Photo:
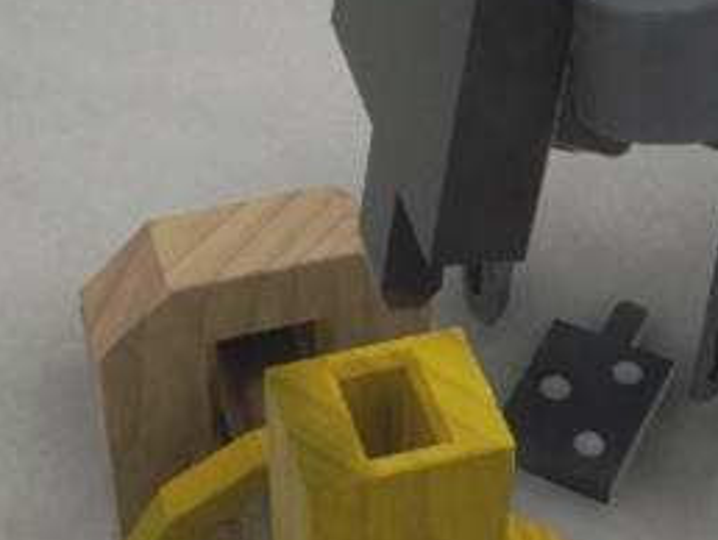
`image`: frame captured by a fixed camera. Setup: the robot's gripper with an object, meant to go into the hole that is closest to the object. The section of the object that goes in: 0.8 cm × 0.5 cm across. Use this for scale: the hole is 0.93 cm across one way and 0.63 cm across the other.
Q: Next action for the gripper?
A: Swing the object's top 6° to the left and 4° toward the viewer, pivoting on its bottom. Roll it 4° anticlockwise, as seen from its top. Move the object 0.5 mm to the left and 1.5 mm away from the viewer. Then guide it straight in.
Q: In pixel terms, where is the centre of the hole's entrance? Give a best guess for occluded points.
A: (386, 404)
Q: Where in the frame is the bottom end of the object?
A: (395, 285)
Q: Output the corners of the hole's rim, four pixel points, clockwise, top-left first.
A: (330, 369), (408, 352), (446, 439), (364, 458)
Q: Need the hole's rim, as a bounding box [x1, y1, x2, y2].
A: [330, 352, 446, 458]
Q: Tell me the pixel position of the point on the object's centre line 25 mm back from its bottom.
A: (438, 21)
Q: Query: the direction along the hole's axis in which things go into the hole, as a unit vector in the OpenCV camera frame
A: [0.05, 0.77, 0.64]
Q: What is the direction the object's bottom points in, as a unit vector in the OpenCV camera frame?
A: [-0.07, 0.81, 0.58]
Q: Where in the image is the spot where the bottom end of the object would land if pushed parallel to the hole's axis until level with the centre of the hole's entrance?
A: (393, 417)
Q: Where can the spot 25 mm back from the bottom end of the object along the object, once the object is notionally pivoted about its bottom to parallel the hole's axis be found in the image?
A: (399, 35)
